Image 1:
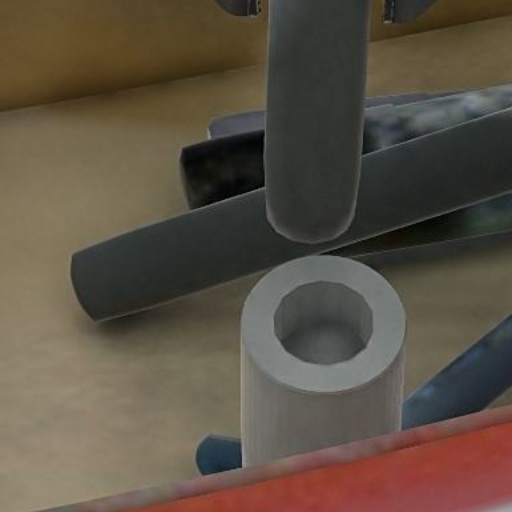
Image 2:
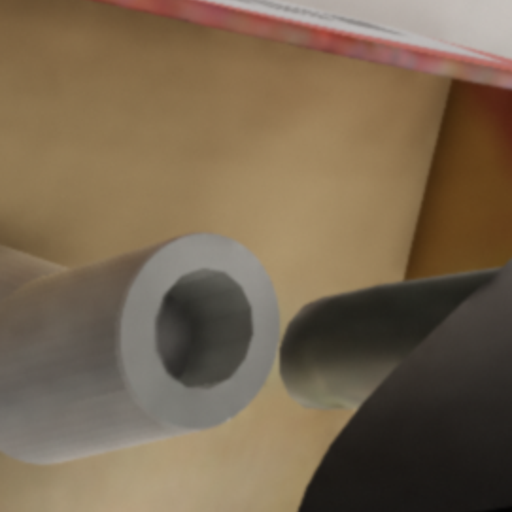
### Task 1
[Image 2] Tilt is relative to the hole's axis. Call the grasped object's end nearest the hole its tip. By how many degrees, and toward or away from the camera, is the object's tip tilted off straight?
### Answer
4 degrees, away from the camera.
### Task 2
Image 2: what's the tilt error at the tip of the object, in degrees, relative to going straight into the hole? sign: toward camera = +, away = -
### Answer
-4°
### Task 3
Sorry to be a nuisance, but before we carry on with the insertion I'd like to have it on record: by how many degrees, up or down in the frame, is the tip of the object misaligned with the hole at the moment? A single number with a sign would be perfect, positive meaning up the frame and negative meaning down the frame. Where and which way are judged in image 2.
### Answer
+5°
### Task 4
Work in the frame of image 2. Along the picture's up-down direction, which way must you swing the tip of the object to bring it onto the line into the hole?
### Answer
Downward
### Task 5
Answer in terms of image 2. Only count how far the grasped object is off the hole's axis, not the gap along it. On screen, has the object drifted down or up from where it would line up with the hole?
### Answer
Down
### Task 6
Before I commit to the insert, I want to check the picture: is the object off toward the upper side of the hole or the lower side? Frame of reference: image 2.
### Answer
It's off toward the lower side in the picture.
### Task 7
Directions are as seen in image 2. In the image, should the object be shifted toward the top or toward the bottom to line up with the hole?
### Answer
Toward the top
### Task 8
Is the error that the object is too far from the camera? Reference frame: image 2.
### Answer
No
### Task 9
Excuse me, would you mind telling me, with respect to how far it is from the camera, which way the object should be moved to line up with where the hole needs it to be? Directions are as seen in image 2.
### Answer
Farther from the camera
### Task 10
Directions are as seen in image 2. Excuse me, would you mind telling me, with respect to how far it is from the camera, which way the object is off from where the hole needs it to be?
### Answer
Too near the camera
